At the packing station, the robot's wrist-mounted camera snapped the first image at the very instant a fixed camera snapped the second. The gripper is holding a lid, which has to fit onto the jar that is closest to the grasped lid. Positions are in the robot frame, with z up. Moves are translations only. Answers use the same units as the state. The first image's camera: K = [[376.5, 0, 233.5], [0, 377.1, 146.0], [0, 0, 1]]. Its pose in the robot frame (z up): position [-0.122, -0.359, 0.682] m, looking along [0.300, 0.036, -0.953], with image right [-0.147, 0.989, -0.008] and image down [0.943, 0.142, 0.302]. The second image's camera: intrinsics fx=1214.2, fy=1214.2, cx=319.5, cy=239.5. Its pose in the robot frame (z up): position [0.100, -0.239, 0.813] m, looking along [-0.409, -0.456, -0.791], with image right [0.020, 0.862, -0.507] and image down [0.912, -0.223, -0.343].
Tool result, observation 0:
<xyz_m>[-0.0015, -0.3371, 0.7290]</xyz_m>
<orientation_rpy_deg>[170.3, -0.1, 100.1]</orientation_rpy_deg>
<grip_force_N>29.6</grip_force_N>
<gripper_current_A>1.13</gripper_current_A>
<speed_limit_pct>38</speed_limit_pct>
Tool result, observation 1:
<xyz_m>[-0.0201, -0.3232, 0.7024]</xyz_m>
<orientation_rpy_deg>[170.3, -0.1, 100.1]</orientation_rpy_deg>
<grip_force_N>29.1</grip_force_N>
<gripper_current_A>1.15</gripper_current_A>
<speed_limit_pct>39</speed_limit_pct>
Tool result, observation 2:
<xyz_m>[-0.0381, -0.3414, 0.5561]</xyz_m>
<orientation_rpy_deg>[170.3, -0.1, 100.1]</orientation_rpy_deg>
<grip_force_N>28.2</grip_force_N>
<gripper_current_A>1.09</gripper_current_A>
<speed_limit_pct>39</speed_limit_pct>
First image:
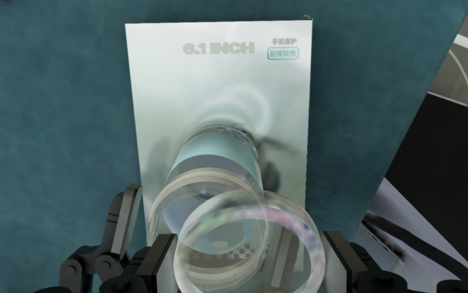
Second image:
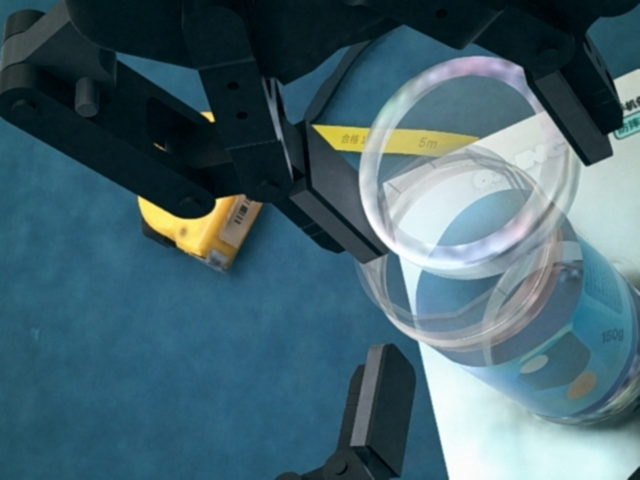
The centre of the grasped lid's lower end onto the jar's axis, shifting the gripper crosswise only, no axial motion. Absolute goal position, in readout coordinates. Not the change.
[-0.0314, -0.3583, 0.5561]
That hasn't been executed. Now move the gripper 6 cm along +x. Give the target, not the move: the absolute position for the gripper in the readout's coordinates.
[0.0219, -0.3414, 0.5561]
